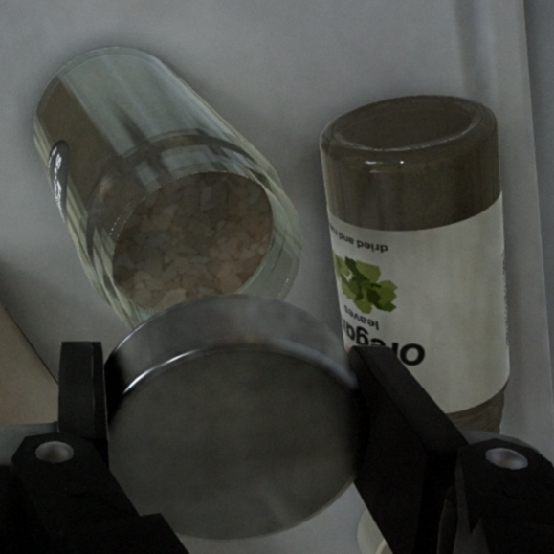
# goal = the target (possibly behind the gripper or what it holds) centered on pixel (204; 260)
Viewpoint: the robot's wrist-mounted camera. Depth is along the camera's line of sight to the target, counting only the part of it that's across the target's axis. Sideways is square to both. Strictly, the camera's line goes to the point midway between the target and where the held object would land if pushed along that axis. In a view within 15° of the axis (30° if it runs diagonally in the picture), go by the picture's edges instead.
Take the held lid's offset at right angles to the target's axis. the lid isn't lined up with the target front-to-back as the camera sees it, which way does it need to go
forward, toward the camera
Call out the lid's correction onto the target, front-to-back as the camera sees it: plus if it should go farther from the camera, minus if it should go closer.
-12.8 mm
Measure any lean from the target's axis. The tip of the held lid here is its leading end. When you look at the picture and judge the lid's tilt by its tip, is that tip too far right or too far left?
The tip is too far right.
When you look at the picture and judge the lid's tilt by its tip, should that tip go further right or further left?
The tip should go further left.
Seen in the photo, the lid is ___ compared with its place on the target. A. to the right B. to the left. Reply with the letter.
B
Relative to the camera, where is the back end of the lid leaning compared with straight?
Away from the camera
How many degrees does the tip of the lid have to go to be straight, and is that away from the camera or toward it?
3°, away from the camera
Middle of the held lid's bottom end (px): (223, 398)
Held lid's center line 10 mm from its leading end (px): (232, 438)
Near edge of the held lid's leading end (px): (164, 307)
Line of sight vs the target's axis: 30 deg
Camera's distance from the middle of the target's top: 18.3 cm
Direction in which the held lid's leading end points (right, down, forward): [-0.02, -0.52, 0.85]
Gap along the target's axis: 22.1 mm
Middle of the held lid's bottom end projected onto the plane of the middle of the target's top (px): (189, 336)
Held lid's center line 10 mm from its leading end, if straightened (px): (241, 431)
